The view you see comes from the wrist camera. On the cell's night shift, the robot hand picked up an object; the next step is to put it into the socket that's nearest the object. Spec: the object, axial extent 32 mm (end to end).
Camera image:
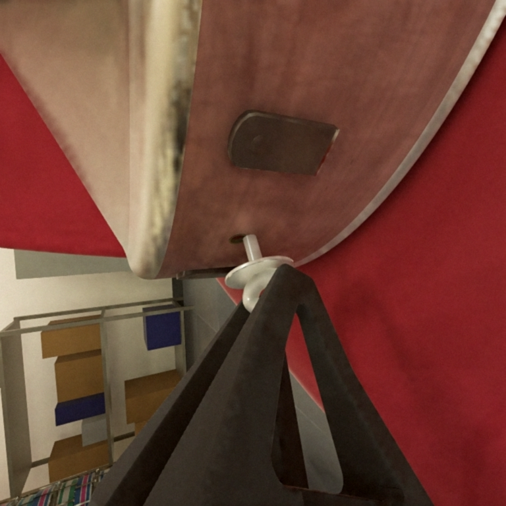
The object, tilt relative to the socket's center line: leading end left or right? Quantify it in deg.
0 degrees
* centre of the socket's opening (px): (238, 239)
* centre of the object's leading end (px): (249, 238)
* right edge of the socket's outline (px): (245, 237)
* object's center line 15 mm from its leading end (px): (259, 271)
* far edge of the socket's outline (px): (239, 242)
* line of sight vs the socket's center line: 63 degrees
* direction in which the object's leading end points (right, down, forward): [-0.25, -0.88, 0.40]
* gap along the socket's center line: 1.5 mm
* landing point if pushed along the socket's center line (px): (248, 234)
